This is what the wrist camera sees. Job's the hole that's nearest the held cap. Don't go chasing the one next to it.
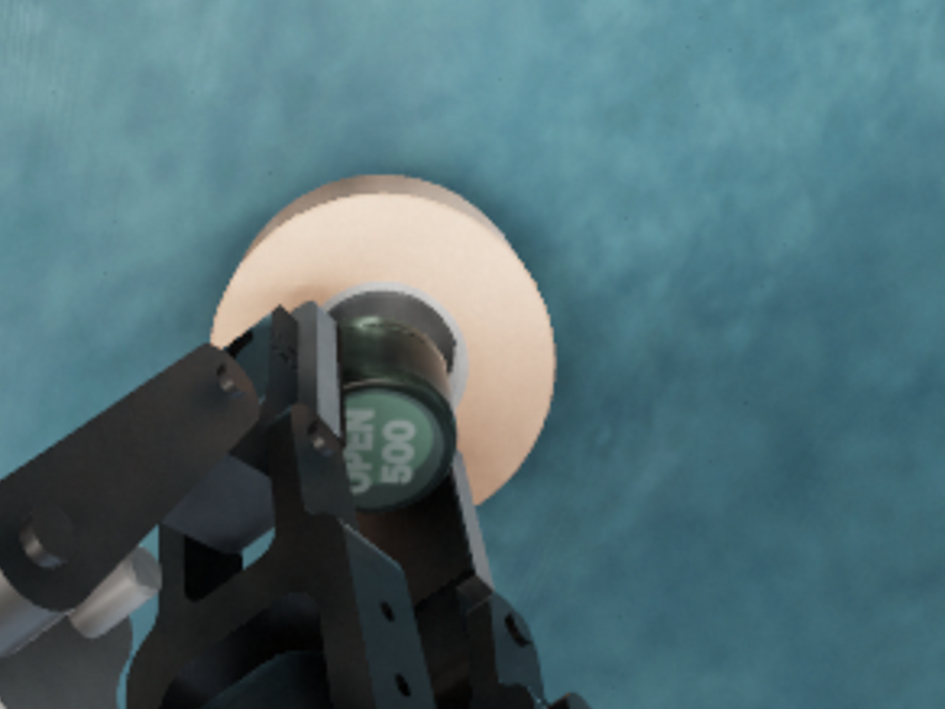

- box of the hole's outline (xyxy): [304, 289, 459, 442]
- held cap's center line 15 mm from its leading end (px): (372,435)
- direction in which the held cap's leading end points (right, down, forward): [-0.06, -0.33, 0.94]
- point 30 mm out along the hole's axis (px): (384,421)
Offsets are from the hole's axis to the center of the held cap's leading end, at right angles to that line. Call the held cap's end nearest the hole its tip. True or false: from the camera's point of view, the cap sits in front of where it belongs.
True
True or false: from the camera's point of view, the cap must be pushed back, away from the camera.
True
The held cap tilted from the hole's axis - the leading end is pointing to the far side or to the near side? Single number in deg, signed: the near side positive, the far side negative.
+16
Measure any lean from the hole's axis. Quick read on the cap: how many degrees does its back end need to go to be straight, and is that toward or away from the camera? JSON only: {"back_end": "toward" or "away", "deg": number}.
{"back_end": "toward", "deg": 16}
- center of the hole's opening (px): (382,366)
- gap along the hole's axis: 16 mm
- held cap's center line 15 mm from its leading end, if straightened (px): (368,413)
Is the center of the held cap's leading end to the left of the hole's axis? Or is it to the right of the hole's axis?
left
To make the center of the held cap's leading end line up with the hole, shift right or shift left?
right
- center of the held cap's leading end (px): (368,384)
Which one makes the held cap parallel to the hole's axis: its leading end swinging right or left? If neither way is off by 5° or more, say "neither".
neither
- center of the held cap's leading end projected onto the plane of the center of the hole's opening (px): (368,357)
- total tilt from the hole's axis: 16°
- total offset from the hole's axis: 3 mm
